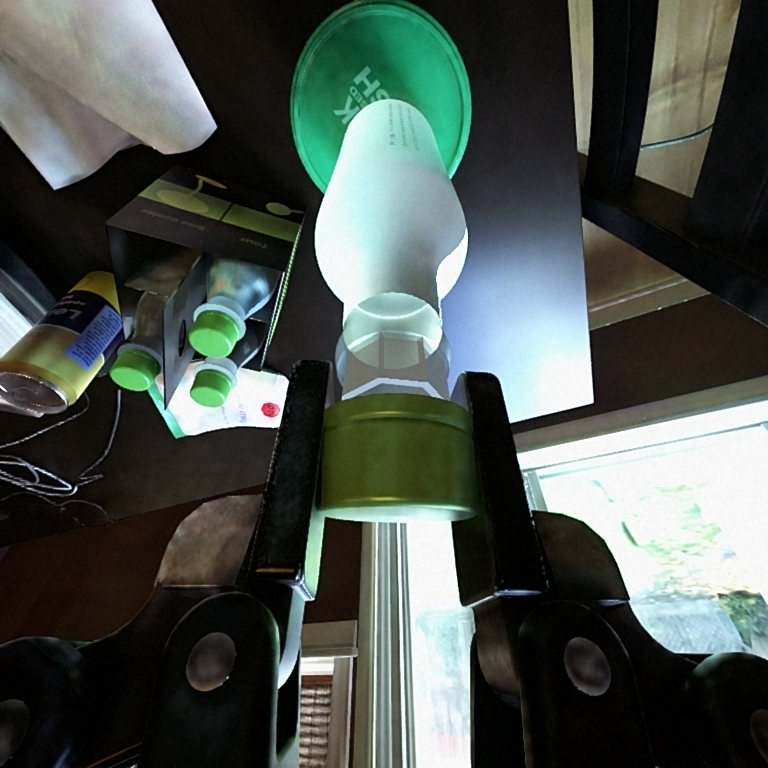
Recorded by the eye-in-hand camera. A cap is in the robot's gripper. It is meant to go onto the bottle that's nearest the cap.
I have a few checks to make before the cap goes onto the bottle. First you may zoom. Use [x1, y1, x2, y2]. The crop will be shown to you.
[240, 330, 480, 570]
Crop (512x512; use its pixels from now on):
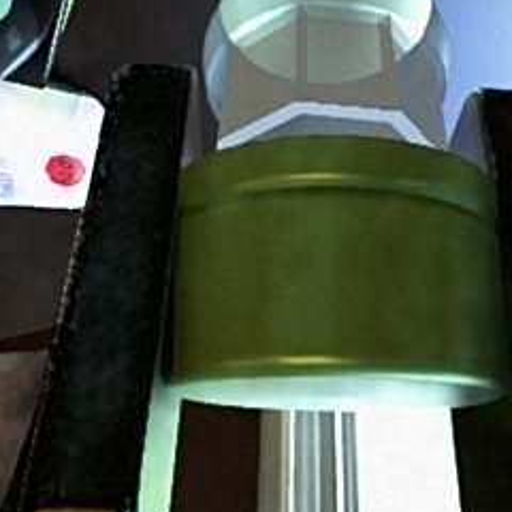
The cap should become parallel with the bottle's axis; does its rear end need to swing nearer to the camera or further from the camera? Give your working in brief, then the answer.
If it were straight, the cap would be seen about 55° from end-on
It's seen about 71° from end-on
Its rear end leans 71 - 55 = 16° further from the camera, so its leading end points nearer to the camera
So: Nearer
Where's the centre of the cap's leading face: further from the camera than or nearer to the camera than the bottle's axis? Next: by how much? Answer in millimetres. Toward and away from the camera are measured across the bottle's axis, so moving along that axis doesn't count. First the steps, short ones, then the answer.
Leading end at (332, 198), bottle at (327, 181)
Gap along the axis ≈ 3.9 mm
Pushed straight on, it lands at (331, 162)
Its miss has a component of 19.0 px nearer to the camera
Scale that way ≈ 6.69 px/mm
Offset = 19.0 / 6.69 = 2.8 mm
So: Nearer, 2.8 mm
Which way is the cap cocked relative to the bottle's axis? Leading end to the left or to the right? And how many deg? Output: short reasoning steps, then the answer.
Leading end at (332, 198)
10 mm back along its center line: (331, 317)
If it were straight, that would be at (334, 305)
The difference has a component of 3.2 px to the left
At about 12.72 px/mm, that's 3.2 / 12.72 = 0.3 mm
Its rear end leans asin(0.3 / 10) = 2° that way, so its leading end points to the right
So: Right, 2 deg
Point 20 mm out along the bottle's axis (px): (331, 398)
